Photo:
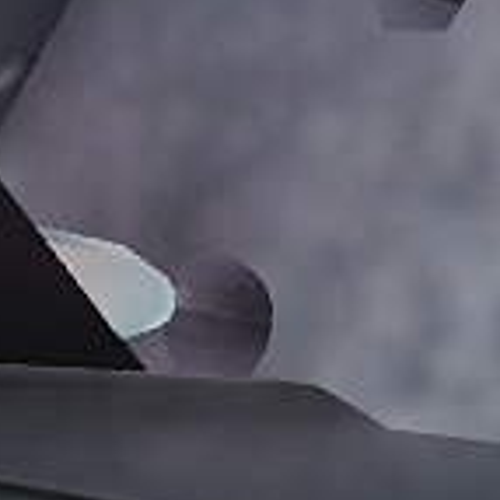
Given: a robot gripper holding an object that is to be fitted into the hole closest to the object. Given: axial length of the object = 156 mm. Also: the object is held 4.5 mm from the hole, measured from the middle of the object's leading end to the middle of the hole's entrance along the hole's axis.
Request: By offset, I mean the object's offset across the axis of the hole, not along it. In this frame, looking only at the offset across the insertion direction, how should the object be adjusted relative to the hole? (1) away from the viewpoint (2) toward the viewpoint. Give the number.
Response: 2
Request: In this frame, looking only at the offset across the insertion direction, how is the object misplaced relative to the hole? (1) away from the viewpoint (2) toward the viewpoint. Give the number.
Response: 1
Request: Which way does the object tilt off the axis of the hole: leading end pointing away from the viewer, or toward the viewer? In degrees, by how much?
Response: Away, 2 degrees
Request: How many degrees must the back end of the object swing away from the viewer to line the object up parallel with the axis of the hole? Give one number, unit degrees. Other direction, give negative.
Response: 2
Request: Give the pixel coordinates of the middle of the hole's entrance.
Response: [216, 317]
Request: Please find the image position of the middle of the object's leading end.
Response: [155, 300]
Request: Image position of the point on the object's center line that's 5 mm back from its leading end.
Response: [112, 291]
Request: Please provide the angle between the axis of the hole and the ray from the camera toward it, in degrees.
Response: 42 degrees
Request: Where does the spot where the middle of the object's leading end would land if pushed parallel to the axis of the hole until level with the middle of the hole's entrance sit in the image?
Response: [194, 307]
